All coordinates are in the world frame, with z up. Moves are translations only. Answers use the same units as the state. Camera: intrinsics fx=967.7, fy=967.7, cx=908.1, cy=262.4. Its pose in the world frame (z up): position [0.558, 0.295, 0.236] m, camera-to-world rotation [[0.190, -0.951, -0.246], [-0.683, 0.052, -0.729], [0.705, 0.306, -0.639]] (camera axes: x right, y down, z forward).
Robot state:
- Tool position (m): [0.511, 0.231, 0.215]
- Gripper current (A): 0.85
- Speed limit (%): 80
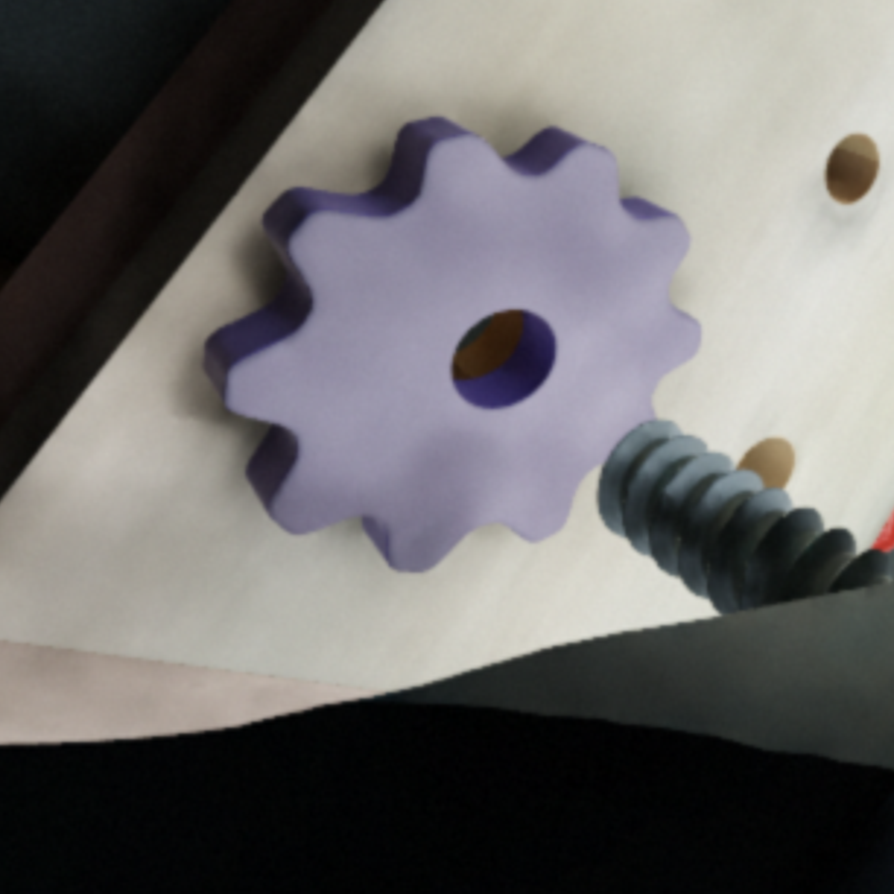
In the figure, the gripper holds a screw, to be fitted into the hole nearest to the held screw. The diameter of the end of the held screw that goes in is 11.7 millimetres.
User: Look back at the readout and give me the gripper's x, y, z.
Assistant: [0.511, 0.231, 0.215]
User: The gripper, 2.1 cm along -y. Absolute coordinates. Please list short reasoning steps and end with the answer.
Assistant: Now at [0.511, 0.231, 0.215]
Move by [0.000, -0.021, 0.000]
x: 0.511 + 0.000 = 0.511
y: 0.231 - 0.021 = 0.210
z: 0.215 + 0.000 = 0.215
=> [0.511, 0.210, 0.215]
